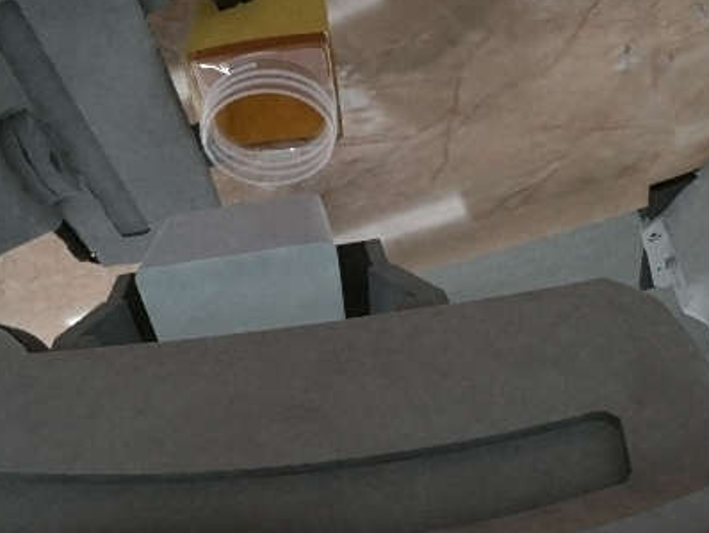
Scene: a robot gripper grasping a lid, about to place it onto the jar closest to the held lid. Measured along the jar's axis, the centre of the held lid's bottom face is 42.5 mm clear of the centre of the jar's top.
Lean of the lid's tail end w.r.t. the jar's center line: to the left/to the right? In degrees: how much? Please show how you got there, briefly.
Leading end at (255, 270)
30 mm back along its center line: (251, 327)
If it were straight, that would be at (251, 352)
The difference has a component of 1.2 px to the left
At about 3.32 px/mm, that's 1.2 / 3.32 = 0.4 mm
Its tail end leans asin(0.4 / 30) = 1° that way, so its leading end points to the right
Answer: 1 deg left
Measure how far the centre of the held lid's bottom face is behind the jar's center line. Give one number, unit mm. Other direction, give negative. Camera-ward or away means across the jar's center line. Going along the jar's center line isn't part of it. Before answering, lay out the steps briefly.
Leading end at (255, 270), jar at (268, 142)
Gap along the axis ≈ 42.5 mm
Pushed straight on, it lands at (259, 177)
Its miss has a component of 35.5 px away from the viewer
Scale that way ≈ 1.86 px/mm
Offset = 35.5 / 1.86 = 19.1 mm
Answer: 19.1
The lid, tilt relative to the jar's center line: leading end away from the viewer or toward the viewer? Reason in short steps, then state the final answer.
If it were straight, the lid would be seen about 58° from end-on
It's seen about 33° from end-on
Its tail end leans 58 - 33 = 25° toward the viewer, so its leading end points away from the viewer
Answer: Away
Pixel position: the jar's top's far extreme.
(267, 186)
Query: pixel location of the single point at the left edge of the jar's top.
(201, 140)
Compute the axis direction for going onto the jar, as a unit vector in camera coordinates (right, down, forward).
[0.06, -0.84, 0.54]
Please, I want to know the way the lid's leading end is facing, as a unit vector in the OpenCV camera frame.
[0.08, -0.53, 0.84]
